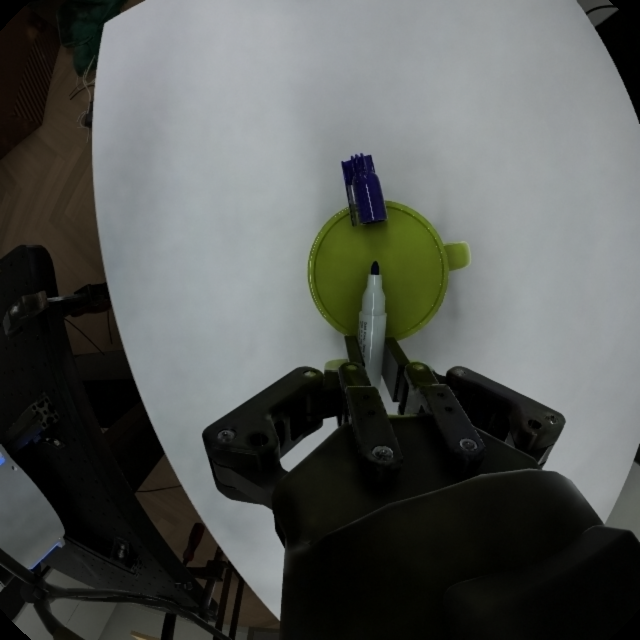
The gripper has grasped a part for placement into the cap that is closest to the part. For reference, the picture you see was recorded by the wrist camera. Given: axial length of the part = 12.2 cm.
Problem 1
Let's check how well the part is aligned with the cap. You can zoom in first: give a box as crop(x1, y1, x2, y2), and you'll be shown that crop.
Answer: crop(310, 190, 440, 320)
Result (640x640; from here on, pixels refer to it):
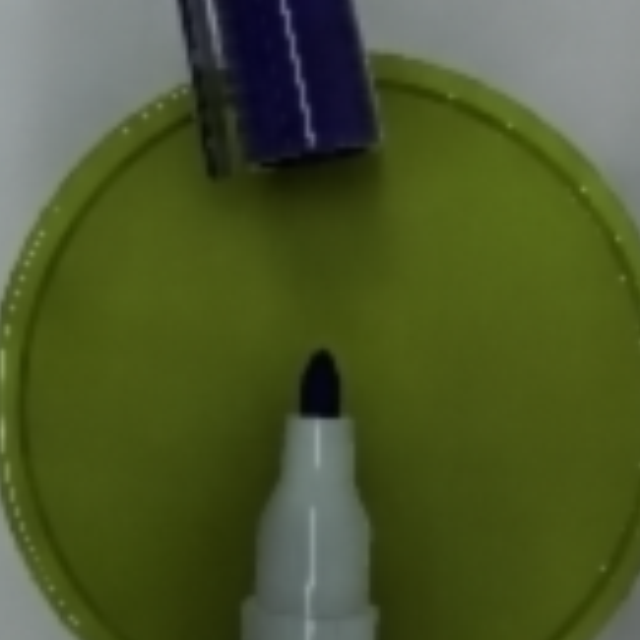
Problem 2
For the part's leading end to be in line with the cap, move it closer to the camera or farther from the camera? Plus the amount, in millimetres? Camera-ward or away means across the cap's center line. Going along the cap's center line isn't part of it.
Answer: Unclear from this view: somewhere between 5.0 mm closer and 18.0 mm farther. A closer look or another angle would help.
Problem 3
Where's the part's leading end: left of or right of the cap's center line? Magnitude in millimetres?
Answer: Left, 3.0 mm
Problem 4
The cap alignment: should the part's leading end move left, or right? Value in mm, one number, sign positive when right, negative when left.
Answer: 3.0
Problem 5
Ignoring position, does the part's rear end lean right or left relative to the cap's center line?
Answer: Left
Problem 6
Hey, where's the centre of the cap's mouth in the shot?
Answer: (315, 157)
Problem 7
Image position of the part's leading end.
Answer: (322, 348)
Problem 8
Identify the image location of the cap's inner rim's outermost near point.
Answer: (314, 151)
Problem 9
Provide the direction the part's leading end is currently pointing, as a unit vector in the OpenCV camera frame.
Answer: [0.02, -0.98, -0.21]
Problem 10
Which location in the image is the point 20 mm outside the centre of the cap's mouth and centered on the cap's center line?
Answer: (347, 336)
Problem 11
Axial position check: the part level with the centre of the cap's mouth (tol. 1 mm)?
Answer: No
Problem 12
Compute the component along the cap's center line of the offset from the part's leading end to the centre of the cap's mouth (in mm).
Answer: 20.9 mm
